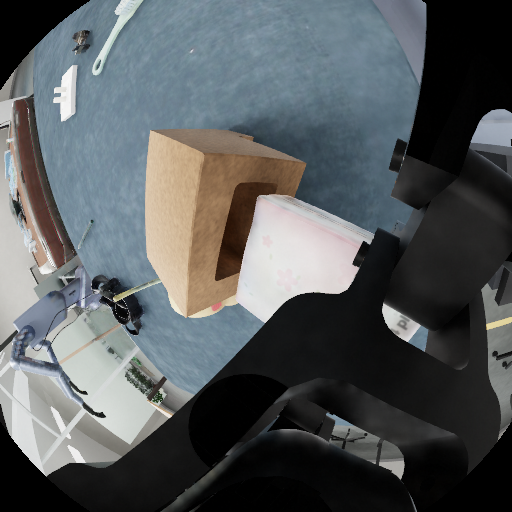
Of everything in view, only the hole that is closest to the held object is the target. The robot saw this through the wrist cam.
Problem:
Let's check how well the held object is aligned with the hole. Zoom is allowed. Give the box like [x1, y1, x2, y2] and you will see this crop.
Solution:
[200, 130, 500, 430]
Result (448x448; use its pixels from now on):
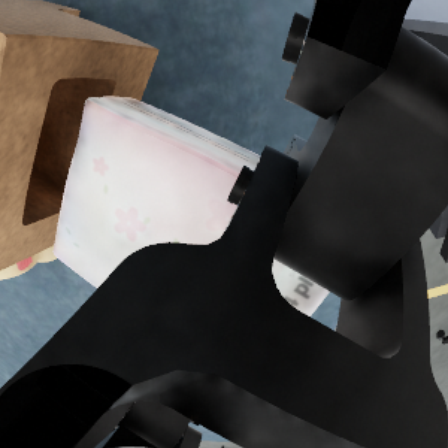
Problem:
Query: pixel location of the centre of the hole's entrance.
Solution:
(66, 156)
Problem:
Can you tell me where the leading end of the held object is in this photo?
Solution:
(86, 174)
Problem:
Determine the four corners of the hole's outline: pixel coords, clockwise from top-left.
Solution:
(51, 79), (118, 77), (75, 206), (19, 228)
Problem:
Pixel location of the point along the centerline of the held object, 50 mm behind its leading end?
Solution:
(233, 260)
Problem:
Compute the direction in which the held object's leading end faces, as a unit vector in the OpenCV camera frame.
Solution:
[-0.76, -0.46, 0.45]
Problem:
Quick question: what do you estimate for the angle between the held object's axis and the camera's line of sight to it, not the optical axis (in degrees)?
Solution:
62.2°
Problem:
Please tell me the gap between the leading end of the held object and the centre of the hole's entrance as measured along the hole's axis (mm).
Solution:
10.4 mm
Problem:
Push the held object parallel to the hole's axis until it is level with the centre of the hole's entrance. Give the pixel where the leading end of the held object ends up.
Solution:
(65, 157)
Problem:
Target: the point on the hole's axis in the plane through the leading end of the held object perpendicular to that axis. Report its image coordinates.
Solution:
(87, 174)
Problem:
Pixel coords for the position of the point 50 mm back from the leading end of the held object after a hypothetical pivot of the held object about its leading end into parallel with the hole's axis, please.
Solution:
(216, 284)
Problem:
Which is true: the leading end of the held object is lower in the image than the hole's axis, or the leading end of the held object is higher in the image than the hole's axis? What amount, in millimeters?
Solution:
Lower, 0.3 mm
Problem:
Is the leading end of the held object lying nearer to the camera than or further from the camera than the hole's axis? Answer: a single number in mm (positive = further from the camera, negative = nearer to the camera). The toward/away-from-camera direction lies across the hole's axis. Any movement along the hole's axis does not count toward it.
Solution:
0.0
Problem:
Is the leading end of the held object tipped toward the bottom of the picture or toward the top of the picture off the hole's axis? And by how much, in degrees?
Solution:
Down, 8.7°
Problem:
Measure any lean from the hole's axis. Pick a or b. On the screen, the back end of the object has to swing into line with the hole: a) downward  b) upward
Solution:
a
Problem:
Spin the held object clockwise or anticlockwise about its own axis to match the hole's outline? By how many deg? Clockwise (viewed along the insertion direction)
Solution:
Anticlockwise, 3.7°
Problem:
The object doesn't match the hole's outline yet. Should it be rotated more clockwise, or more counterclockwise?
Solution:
It should be rotated more counterclockwise.
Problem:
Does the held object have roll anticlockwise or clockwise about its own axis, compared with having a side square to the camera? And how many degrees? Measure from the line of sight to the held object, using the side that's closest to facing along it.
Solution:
Anticlockwise, 30.1°
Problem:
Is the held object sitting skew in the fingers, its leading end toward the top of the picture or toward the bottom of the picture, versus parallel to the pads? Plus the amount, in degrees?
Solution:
Up, 0.4°
